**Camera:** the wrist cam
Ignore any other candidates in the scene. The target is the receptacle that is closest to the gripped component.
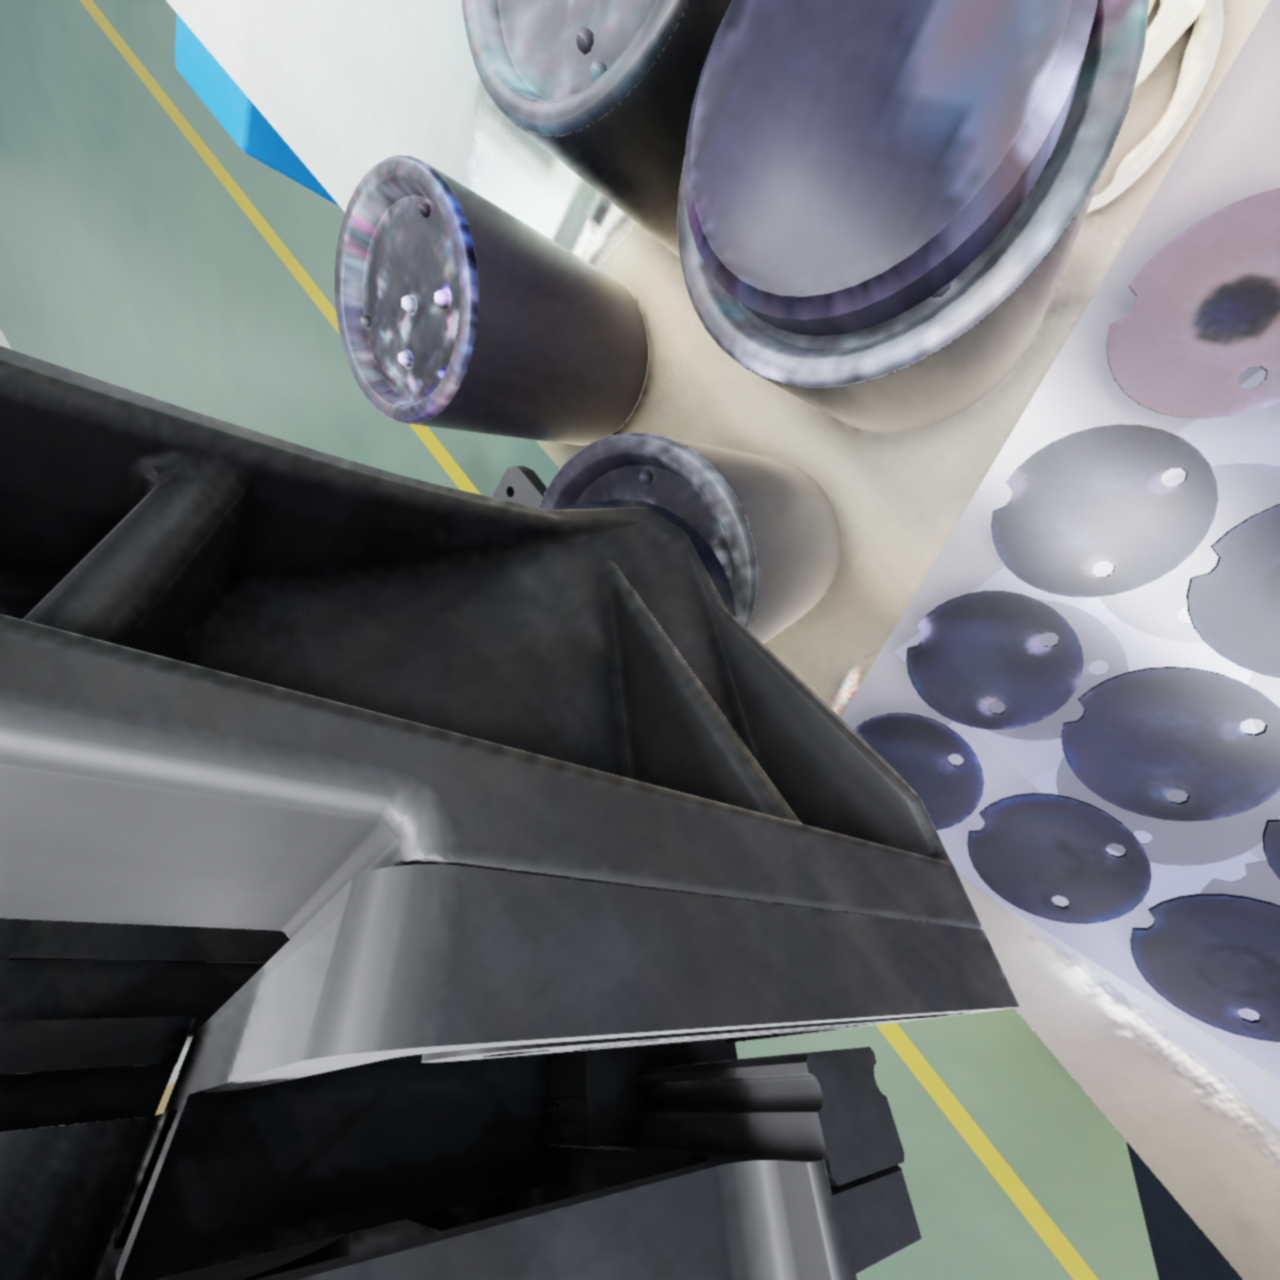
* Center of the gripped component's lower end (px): [628, 615]
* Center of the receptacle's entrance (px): [624, 576]
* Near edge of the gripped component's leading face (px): [731, 588]
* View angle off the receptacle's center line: 36°
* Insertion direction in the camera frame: [0.54, -0.23, 0.81]
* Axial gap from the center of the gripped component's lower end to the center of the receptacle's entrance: 5.7 mm
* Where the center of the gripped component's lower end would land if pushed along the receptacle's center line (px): [639, 611]
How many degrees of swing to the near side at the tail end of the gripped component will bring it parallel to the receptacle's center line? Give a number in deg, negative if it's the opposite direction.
-3
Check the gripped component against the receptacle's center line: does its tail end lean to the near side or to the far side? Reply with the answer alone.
Near side
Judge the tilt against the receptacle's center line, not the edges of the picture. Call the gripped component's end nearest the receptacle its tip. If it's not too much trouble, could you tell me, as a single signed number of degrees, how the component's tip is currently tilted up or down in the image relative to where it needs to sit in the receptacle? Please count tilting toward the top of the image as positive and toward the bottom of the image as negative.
+5°
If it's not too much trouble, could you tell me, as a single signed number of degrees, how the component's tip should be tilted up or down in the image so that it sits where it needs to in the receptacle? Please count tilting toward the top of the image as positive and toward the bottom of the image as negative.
-5°
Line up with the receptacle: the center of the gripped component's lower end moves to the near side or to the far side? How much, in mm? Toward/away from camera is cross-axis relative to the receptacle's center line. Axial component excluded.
Far side, 1.7 mm
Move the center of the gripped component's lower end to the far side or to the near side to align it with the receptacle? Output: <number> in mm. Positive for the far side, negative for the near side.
1.7
